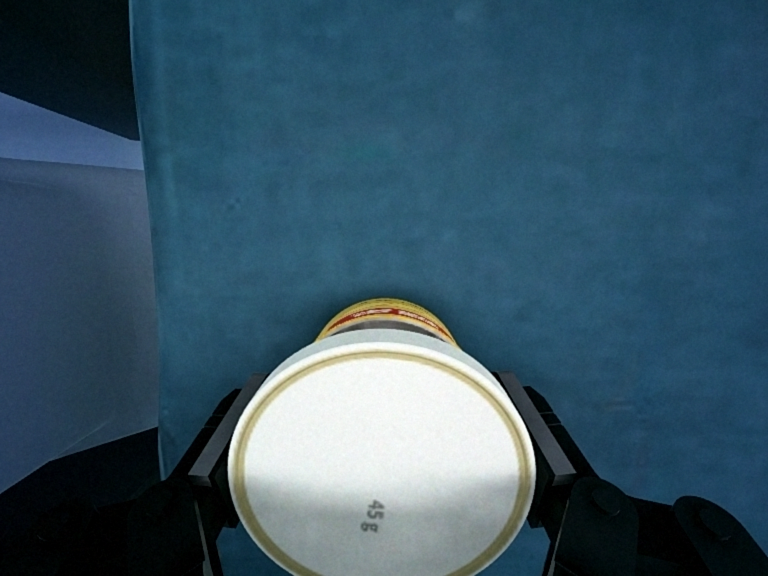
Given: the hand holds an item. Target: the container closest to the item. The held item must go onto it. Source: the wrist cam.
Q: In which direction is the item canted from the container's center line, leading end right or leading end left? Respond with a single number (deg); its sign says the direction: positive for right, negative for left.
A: 0

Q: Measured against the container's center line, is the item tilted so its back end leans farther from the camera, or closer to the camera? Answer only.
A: farther

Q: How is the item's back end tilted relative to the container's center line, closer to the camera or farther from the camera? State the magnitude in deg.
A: farther, 5°

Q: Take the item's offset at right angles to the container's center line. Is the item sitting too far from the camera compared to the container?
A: No

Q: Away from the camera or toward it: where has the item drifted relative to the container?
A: Toward it
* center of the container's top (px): [383, 412]
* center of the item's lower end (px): [381, 459]
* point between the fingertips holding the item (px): [382, 383]
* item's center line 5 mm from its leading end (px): [380, 473]
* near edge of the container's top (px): [387, 314]
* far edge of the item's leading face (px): [378, 566]
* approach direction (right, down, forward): [0.02, -0.16, 0.99]
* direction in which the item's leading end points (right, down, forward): [0.02, -0.24, 0.97]
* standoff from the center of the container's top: 31 mm
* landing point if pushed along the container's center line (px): [383, 403]
